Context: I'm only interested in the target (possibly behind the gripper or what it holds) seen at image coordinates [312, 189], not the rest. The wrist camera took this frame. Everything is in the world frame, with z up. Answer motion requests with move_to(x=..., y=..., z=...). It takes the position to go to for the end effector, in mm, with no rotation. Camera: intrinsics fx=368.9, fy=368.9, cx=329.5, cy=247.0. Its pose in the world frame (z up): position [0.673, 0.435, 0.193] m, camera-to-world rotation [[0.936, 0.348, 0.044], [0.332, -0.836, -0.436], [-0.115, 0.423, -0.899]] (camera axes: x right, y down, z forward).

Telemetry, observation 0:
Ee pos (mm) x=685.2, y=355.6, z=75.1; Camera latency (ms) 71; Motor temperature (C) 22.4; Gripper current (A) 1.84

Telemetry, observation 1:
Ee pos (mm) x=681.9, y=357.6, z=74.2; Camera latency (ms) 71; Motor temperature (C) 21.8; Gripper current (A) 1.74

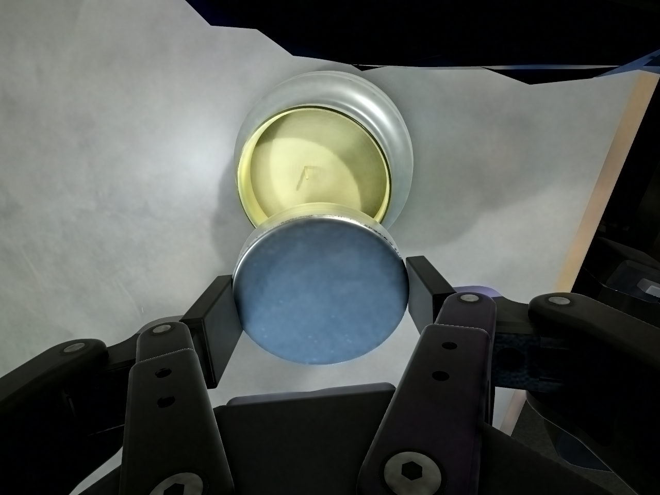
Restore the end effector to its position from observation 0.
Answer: move_to(x=685.2, y=355.6, z=75.1)
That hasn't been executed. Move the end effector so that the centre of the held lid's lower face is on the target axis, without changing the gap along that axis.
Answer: move_to(x=666.9, y=387.2, z=74.2)
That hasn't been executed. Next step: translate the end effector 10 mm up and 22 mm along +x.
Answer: move_to(x=703.9, y=357.6, z=84.2)
